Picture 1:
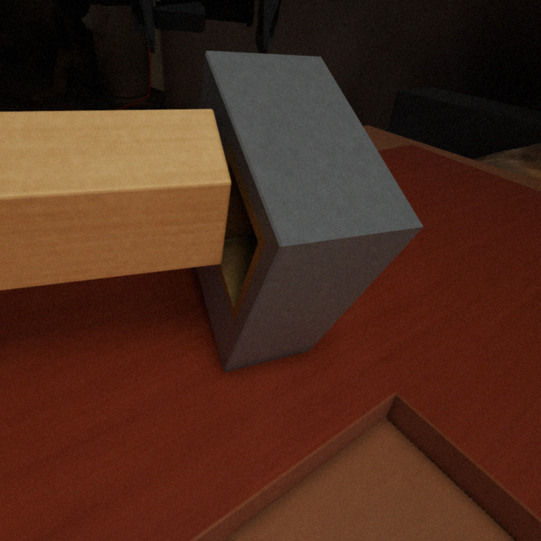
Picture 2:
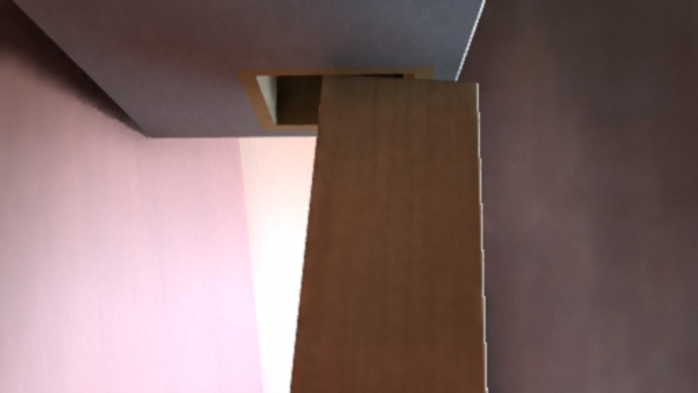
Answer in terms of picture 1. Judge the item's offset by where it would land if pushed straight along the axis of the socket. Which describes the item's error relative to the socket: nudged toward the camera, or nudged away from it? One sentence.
It's nudged toward the camera.

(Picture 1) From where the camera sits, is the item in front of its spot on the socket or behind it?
in front

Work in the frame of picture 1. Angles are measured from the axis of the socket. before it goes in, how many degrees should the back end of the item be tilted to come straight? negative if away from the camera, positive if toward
+5.6°

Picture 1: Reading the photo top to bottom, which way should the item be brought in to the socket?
Toward the bottom
